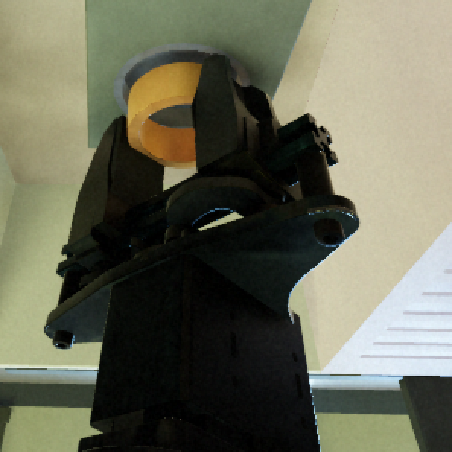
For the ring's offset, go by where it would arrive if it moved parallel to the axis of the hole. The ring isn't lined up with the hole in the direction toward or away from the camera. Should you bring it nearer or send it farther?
Nearer
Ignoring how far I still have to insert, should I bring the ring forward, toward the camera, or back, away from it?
I should bring it forward.
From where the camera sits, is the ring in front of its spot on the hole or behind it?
behind
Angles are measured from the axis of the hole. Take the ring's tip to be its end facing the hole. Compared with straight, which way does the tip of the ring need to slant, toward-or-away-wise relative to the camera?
Toward the camera
